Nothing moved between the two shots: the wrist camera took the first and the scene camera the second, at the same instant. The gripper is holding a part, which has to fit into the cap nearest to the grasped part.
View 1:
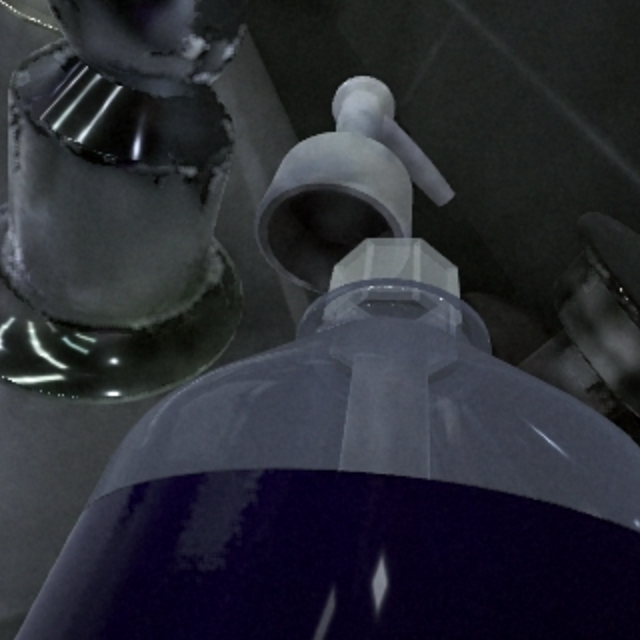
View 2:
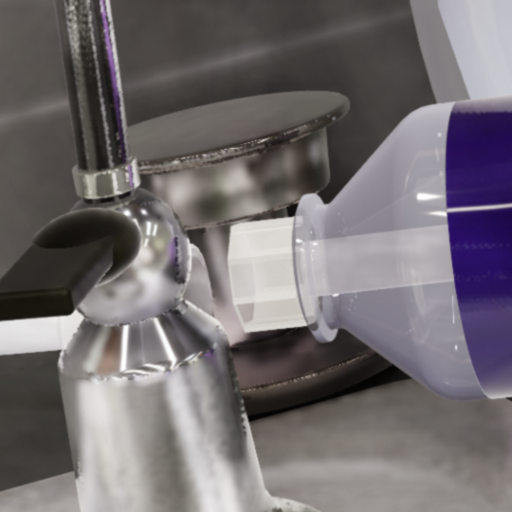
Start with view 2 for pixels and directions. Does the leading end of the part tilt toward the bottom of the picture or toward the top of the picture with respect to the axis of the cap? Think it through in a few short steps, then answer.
Leading end at (242, 277)
30 mm back along its center line: (424, 256)
If it were straight, that would be at (426, 265)
The difference has a component of 8.4 px toward the top of the picture
At about 6.28 px/mm, that's 8.4 / 6.28 = 1.3 mm
Its tail end leans asin(1.3 / 30) = 2° that way, so its leading end points toward the bottom of the picture
Answer: down
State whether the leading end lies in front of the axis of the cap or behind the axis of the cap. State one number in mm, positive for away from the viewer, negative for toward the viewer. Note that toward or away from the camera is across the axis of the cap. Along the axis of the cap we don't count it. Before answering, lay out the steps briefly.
View 2: leading end at (242, 277), cap at (197, 318)
View 1: leading end at (395, 285), cap at (331, 244)
Let g be the gap along the axis, d the offset away from view 2's camera, and s the offset downward in view 2
s ≈ -6.1 mm
In view 2 it looks 7.7 mm out along the axis: 0.97 g + 0.24 d = 7.7
In view 1 it looks 10.5 mm across the axis (right is positive): 0.85 d - 0.53 s = 10.5
Solving: g = 5.8 mm, d = 8.5 mm
Answer: 8.5
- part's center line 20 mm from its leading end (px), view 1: (387, 406)
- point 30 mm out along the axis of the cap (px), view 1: (284, 426)
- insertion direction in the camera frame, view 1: [0.12, -0.70, 0.70]
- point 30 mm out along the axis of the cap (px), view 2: (382, 306)
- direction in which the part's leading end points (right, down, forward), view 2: [-0.95, 0.11, 0.28]
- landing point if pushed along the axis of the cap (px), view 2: (207, 279)
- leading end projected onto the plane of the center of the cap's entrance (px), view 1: (397, 258)
